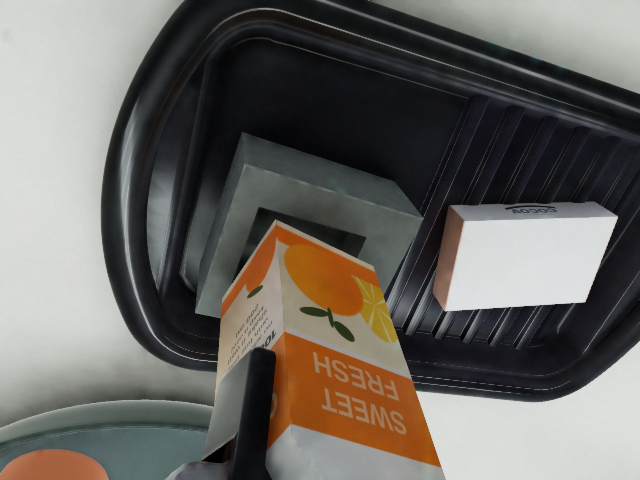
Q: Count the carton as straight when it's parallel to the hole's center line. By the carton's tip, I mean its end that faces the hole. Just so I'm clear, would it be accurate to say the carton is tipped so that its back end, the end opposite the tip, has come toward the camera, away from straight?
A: No
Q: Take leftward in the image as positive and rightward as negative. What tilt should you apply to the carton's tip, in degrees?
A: 3°
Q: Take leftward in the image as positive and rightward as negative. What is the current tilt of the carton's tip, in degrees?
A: -3°
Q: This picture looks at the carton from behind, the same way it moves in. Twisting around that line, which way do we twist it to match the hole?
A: Counterclockwise.
